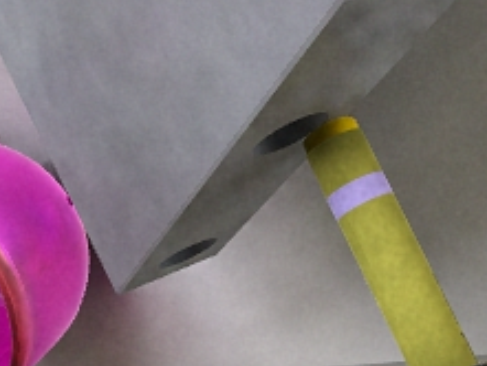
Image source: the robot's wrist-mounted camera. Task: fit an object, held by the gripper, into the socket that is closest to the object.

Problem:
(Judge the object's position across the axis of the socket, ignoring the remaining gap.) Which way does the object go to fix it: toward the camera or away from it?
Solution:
Toward the camera, 4.9 mm.
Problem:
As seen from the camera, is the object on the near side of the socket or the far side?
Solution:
far
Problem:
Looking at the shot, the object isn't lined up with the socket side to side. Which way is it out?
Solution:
Right
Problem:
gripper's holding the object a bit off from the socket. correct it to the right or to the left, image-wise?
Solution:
to the left
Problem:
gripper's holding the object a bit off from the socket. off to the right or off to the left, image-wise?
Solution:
to the right
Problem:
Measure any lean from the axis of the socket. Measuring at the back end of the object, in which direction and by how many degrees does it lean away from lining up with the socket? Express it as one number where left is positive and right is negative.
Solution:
+1.6°
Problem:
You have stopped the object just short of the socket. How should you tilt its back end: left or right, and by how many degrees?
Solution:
Right, 1.6°
